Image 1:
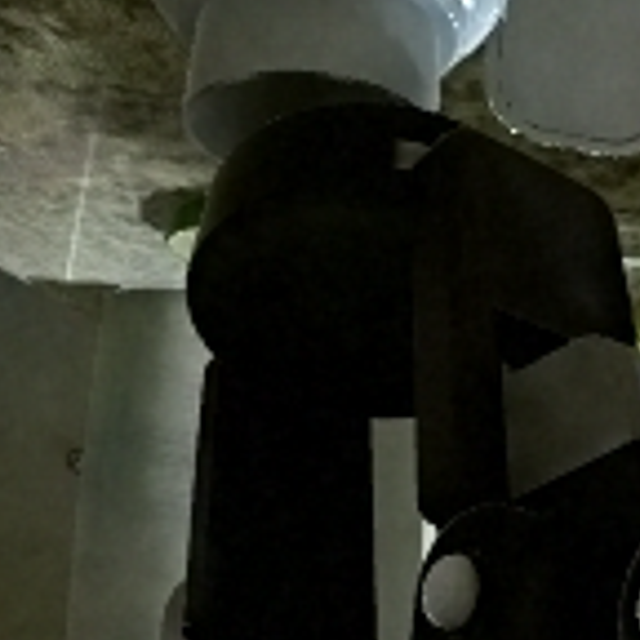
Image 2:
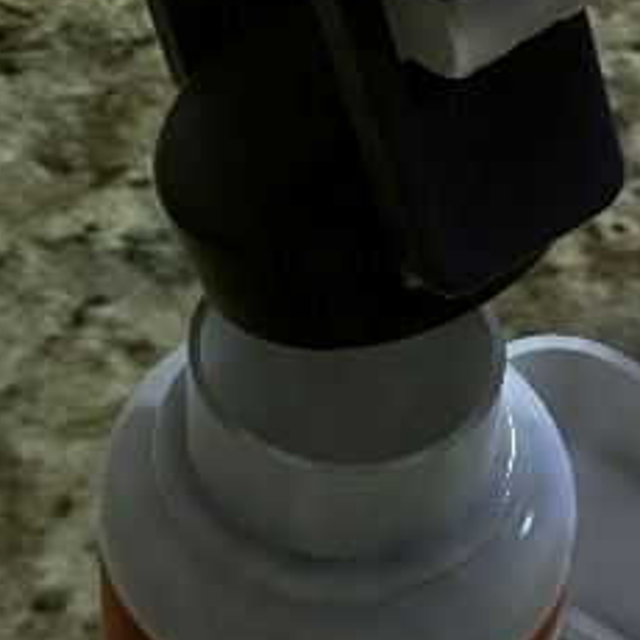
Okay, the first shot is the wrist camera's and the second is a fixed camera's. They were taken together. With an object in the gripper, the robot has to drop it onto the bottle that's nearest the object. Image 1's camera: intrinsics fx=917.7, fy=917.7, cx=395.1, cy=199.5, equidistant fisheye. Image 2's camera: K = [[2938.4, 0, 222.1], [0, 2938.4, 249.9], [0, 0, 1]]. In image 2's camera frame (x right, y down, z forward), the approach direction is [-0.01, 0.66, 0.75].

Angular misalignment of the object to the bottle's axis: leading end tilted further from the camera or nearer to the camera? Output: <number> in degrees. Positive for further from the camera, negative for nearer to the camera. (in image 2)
-7

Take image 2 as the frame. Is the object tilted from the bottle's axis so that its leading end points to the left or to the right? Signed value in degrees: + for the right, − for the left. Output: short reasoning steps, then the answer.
Leading end at [389, 208]
10 mm back along its center line: [357, 132]
If it were straight, that would be at [395, 138]
The difference has a component of 37.8 px to the left
At about 10.47 px/mm, that's 37.8 / 10.47 = 3.6 mm
Its rear end leans asin(3.6 / 10) = 21° that way, so its leading end points to the right
Final answer: 21

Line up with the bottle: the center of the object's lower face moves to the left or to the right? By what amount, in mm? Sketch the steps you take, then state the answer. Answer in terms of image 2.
Leading end at [389, 208], bottle at [345, 346]
Gap along the axis ≈ 11.9 mm
Pushed straight on, it lands at [383, 286]
Its miss has a component of 33.3 px to the right
Scale that way ≈ 10.0 px/mm
Offset = 33.3 / 10.0 = 3.3 mm
Final answer: left, 3.3 mm

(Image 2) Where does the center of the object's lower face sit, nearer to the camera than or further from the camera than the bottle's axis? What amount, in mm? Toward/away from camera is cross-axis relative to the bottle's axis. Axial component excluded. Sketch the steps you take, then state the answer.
Image 2: leading end at [389, 208], bottle at [345, 346]
Image 1: leading end at [374, 231], bottle at [308, 135]
Let g be the gap along the axis, d the offset away from image 2's camera, and s the offset to the right in image 2
s ≈ 3.3 mm
In image 2 it looks 13.9 mm out along the axis: 0.63 g + 0.77 d - 0.01 s = 13.9
In image 1 it looks 10.4 mm out along the axis: 0.9 g - 0.19 d + 0.4 s = 10.4
Solving: g = 11.9 mm, d = 8.4 mm
Final answer: further, 8.4 mm
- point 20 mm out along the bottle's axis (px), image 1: [293, 292]
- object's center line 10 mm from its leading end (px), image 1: [368, 297]
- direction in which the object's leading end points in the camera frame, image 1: [0.05, -0.71, 0.71]
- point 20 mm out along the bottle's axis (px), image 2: [354, 212]
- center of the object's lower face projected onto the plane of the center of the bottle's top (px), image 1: [380, 141]

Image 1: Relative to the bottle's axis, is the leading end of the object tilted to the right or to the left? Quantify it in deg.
right, 2 deg

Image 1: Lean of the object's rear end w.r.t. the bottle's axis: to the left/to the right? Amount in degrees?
left, 2 deg

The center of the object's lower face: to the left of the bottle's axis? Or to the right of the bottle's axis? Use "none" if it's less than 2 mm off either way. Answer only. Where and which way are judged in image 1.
right

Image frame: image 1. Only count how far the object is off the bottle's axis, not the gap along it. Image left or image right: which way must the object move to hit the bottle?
Image left
